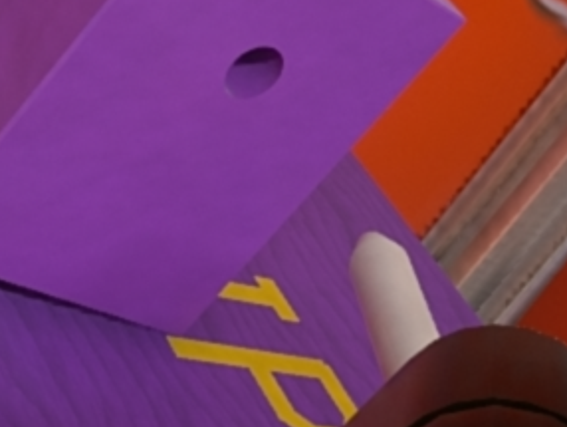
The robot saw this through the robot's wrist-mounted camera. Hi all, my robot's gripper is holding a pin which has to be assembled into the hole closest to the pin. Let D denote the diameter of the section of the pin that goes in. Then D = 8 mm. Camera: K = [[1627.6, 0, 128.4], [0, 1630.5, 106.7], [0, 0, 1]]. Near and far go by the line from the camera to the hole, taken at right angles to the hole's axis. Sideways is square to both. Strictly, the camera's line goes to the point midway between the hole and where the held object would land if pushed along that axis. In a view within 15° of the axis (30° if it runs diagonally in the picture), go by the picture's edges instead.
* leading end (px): (370, 242)
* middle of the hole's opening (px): (254, 73)
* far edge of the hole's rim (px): (266, 90)
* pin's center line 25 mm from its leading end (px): (408, 349)
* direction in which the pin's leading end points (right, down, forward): [-0.05, -0.44, 0.89]
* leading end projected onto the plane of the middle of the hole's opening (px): (268, 103)
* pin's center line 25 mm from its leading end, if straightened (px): (468, 377)

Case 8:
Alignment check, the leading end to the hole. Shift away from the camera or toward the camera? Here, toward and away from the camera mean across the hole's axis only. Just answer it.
toward

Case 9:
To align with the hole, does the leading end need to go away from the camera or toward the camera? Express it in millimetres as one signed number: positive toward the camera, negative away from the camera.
7

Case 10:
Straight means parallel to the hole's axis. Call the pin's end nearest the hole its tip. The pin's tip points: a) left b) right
b

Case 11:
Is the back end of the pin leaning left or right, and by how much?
Left, 9°

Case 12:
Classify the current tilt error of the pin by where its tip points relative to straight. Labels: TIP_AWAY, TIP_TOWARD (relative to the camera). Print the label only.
TIP_AWAY

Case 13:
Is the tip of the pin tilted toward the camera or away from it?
away
